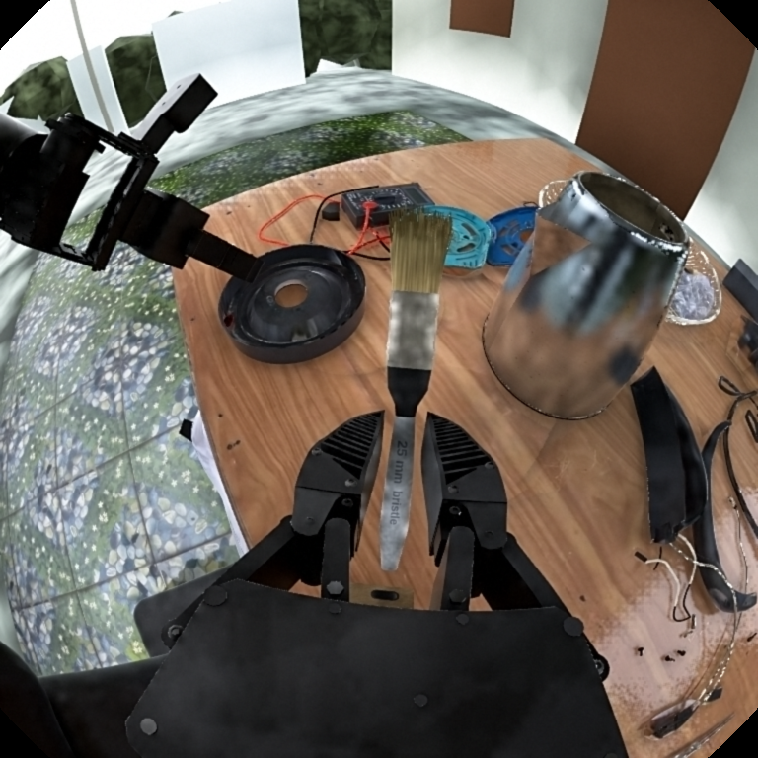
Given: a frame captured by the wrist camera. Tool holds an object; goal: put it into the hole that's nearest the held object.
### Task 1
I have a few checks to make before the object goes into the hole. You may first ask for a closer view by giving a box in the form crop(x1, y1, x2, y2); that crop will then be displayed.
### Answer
crop(300, 480, 430, 610)
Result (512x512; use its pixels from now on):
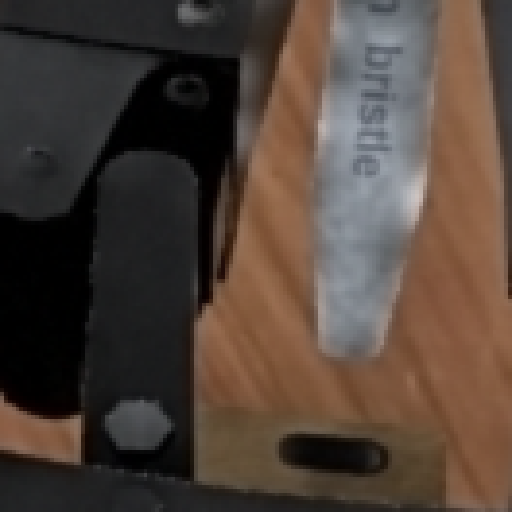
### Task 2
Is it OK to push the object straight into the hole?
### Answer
Not yet. Tilt the object's back end 11.7° farther from the camera, pivoting on its leading end. Then slide it straight in.
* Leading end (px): (349, 345)
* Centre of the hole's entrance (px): (333, 454)
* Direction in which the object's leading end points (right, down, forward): [-0.07, 0.98, 0.19]
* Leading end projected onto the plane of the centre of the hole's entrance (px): (336, 452)
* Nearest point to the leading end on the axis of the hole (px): (347, 346)
